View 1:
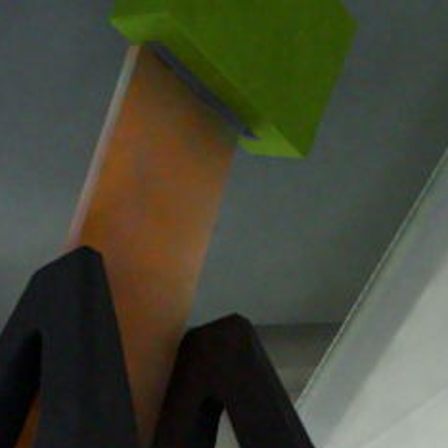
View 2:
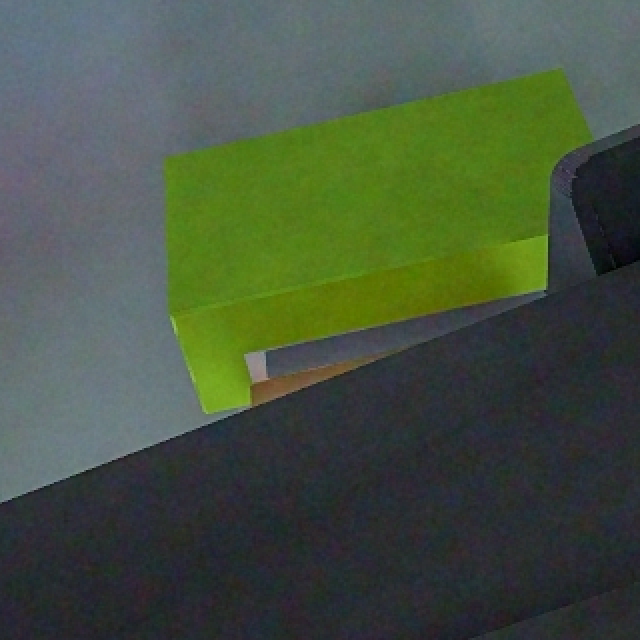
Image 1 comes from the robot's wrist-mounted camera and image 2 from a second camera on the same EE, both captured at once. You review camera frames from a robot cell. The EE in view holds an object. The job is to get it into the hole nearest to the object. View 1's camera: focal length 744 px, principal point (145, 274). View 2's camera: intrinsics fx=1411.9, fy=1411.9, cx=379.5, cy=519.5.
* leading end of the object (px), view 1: (188, 92)
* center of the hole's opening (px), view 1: (206, 95)
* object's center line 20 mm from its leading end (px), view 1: (160, 184)
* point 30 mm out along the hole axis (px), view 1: (149, 234)
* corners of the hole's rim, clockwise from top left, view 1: (149, 46), (164, 46), (256, 136), (242, 136)
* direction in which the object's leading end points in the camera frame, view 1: [0.28, -0.93, 0.24]
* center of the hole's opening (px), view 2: (406, 334)
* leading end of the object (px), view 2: (390, 360)
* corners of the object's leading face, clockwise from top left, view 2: (250, 385), (527, 313), (531, 336), (257, 407)
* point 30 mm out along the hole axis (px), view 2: (448, 524)
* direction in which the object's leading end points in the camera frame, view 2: [-0.09, -0.60, 0.79]
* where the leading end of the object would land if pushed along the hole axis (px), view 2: (389, 356)
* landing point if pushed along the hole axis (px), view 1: (190, 88)
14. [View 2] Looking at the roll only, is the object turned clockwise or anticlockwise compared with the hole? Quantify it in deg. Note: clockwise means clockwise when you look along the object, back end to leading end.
3° anticlockwise
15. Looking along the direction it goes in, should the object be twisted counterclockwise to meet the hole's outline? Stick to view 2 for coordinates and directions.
No.
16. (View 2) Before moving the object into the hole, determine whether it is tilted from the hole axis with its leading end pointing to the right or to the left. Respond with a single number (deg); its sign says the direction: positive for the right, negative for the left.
0
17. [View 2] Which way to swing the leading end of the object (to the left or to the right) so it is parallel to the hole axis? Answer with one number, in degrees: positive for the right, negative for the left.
0
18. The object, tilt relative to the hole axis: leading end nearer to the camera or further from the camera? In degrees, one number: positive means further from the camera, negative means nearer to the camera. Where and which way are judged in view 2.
8
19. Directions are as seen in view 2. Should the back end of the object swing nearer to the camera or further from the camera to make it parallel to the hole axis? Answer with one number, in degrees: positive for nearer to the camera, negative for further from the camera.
-8
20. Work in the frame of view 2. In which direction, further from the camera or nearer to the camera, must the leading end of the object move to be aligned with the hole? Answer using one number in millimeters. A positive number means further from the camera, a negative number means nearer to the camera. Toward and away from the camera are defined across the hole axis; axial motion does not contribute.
-2.6
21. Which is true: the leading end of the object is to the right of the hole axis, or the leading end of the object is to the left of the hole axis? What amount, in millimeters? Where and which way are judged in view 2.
2.4 mm left
